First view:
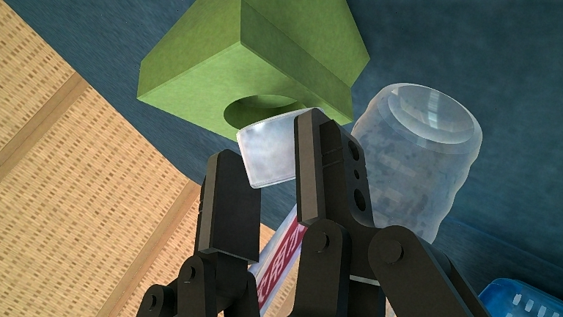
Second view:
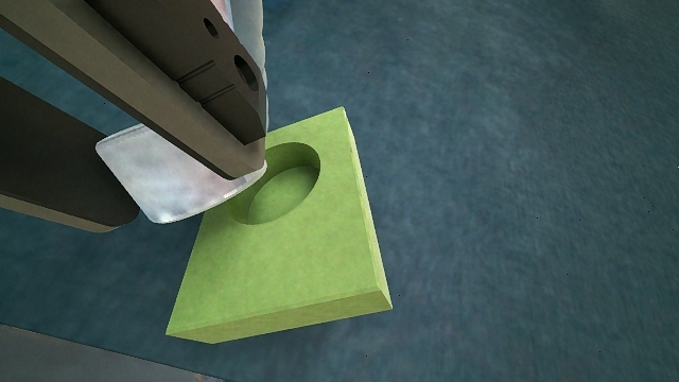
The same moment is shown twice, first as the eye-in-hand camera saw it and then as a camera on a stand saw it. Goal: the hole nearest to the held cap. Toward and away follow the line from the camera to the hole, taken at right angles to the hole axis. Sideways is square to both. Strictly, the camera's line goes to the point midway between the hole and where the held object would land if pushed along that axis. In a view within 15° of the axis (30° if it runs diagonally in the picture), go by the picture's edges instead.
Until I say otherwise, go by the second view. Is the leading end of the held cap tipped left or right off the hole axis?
Left
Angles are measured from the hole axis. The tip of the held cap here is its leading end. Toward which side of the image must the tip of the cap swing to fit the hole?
Right
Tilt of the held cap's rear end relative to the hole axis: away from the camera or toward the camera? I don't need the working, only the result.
Away
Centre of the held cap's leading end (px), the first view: (279, 120)
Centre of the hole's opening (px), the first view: (266, 116)
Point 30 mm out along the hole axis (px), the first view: (267, 187)
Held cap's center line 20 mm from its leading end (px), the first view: (294, 172)
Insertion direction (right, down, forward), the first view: [-0.02, -0.93, 0.36]
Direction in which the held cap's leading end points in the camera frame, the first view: [-0.28, -0.96, 0.02]
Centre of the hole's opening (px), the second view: (271, 178)
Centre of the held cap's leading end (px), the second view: (215, 191)
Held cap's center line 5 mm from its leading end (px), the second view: (205, 175)
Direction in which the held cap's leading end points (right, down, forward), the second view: [0.32, 0.86, 0.40]
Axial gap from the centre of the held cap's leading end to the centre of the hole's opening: 8.7 mm
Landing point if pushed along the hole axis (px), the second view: (234, 207)
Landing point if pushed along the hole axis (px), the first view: (278, 98)
